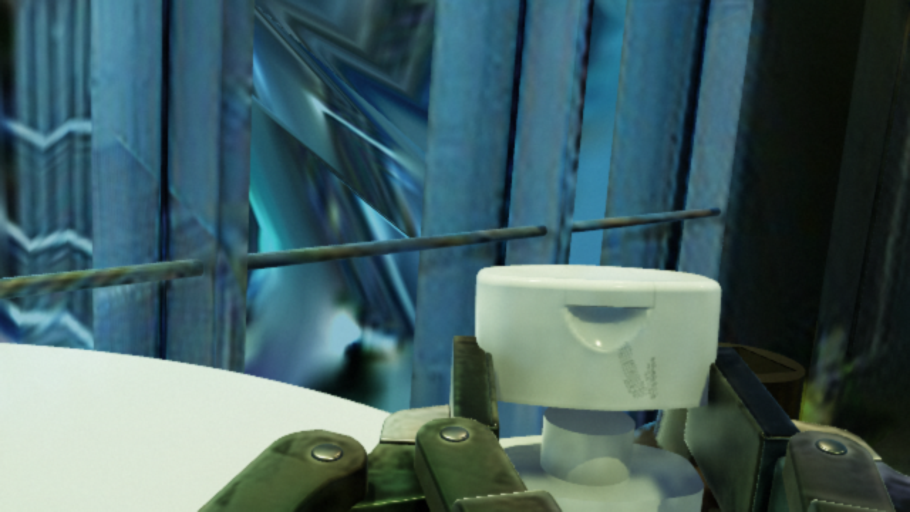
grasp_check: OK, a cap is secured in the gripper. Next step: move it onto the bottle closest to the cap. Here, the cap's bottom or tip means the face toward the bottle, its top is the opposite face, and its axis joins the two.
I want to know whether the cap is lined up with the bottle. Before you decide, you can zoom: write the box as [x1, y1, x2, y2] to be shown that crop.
[440, 160, 780, 500]
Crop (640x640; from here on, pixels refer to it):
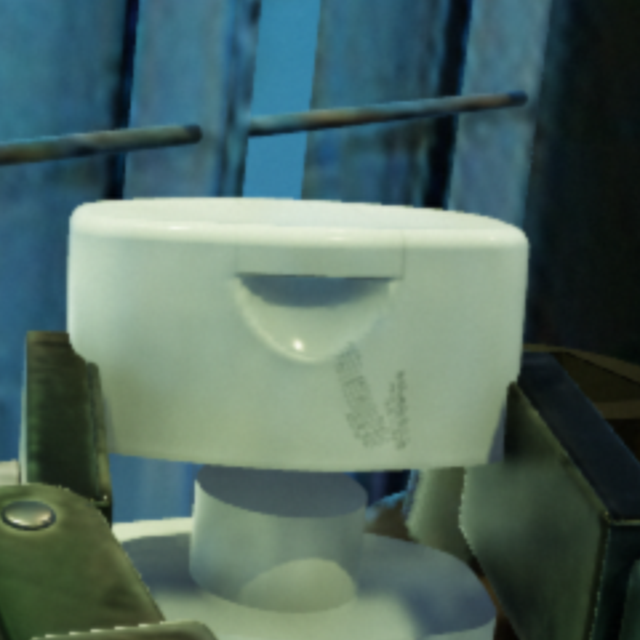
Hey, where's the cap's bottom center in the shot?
(284, 433)
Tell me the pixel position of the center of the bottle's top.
(281, 483)
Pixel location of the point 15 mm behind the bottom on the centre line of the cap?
(290, 292)
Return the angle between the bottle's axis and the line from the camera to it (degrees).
70
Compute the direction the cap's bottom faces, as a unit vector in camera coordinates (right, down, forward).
[-0.03, 1.00, 0.09]
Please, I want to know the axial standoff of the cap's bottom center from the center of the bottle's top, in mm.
5.6
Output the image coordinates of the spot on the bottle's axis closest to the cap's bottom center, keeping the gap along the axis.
(285, 432)
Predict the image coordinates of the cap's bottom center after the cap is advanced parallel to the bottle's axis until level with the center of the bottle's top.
(279, 483)
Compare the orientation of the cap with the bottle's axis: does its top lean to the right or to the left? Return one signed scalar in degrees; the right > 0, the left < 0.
-2
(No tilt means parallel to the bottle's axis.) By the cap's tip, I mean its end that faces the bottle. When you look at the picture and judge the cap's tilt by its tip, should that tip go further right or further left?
The tip should go further left.
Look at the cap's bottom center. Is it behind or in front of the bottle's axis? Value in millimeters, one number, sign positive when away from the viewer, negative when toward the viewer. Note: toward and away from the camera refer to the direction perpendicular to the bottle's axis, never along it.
-0.3
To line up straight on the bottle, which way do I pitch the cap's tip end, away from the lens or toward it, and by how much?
Away from the lens, 5°
